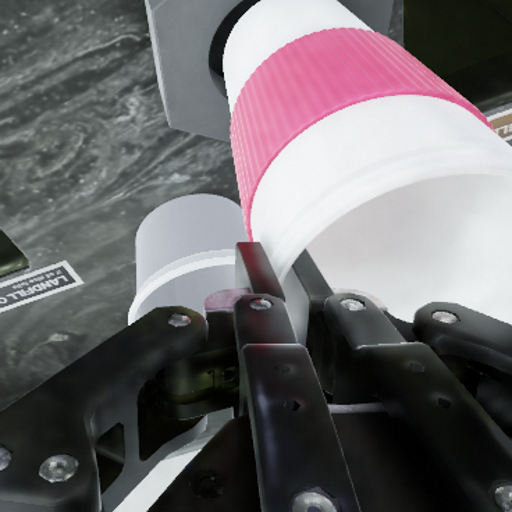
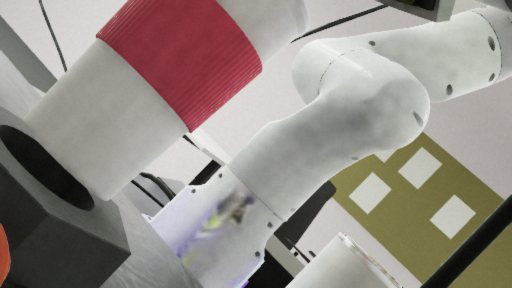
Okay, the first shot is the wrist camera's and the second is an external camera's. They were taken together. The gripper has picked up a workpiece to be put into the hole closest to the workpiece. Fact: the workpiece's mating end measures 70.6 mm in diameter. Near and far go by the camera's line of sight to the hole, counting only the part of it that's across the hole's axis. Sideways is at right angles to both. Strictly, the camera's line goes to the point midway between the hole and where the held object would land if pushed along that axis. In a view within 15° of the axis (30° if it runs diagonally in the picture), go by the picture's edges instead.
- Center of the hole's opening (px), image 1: (275, 52)
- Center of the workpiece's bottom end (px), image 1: (288, 56)
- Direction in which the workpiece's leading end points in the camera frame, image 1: [-0.08, -0.63, 0.77]
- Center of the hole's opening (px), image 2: (48, 167)
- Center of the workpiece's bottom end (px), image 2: (64, 161)
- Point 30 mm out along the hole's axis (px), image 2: (83, 130)
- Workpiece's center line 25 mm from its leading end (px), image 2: (95, 131)
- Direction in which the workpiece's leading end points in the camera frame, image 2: [-0.70, 0.70, -0.13]
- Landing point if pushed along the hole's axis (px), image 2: (53, 173)
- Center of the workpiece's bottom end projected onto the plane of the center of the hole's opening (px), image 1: (283, 46)

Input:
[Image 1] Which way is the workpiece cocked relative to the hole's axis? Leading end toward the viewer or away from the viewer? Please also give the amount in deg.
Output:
Away, 8.2°

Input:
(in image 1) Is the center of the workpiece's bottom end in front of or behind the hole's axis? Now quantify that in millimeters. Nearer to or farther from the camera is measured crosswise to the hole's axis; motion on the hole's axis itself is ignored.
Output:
In front, 0.4 mm

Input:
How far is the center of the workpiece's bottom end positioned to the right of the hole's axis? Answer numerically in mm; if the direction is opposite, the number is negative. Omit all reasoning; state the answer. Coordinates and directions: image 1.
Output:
4.5
